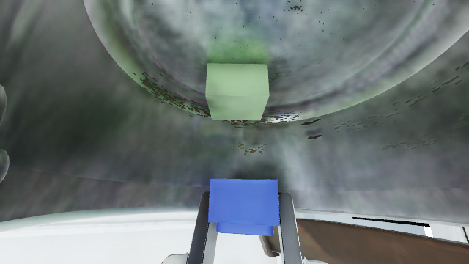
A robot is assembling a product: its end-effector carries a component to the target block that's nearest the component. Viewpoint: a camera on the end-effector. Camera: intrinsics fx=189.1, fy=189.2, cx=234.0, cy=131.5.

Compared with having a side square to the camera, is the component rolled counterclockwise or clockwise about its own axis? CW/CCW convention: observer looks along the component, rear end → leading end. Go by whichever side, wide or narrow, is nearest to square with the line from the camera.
Counterclockwise
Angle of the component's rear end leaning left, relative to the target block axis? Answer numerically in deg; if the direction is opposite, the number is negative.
1
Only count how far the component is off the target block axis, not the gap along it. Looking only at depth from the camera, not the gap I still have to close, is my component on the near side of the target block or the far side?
It's on the far side.
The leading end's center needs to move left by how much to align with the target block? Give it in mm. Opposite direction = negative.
5.4
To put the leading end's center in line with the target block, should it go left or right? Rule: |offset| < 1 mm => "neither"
Left
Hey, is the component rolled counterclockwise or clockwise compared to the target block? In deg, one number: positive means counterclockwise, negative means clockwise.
11
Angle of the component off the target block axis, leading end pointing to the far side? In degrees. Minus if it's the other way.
-3
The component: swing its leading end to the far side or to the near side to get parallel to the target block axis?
Far side
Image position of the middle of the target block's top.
(236, 109)
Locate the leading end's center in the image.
(246, 180)
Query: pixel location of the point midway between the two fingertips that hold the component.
(246, 198)
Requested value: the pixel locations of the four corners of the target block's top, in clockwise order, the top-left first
(204, 95), (269, 95), (260, 121), (211, 120)
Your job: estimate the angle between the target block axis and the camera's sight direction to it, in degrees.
64 degrees
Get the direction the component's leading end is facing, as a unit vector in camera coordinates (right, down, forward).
[0.02, -0.96, 0.28]
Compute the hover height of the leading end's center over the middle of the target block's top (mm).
38.1 mm
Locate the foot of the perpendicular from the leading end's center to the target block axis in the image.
(236, 178)
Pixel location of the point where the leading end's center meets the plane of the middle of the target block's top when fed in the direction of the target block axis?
(245, 115)
